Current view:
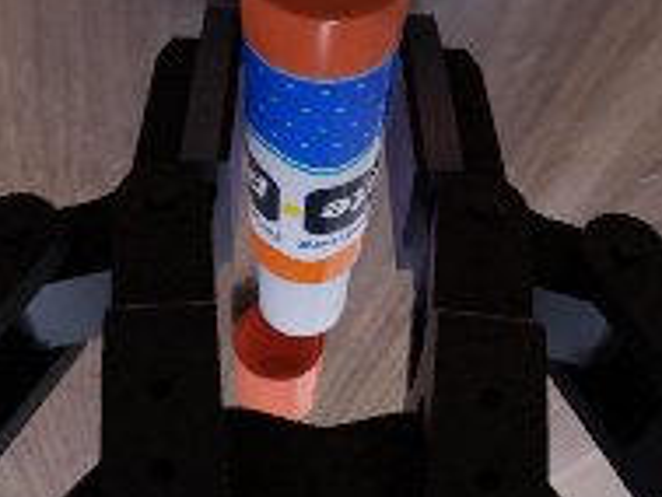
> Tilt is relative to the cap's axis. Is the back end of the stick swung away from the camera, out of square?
No

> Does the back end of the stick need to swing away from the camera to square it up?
Yes

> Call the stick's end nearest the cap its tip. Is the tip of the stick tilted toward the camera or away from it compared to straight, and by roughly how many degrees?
Away from the camera, 3°

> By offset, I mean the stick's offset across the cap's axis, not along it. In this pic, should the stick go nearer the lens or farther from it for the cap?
Farther

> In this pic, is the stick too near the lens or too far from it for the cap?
Too near

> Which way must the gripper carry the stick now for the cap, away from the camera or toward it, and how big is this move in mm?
Away from the camera, 2.6 mm.

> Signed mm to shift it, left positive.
5.3 mm

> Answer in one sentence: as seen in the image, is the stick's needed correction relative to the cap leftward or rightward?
Its needed correction is leftward.
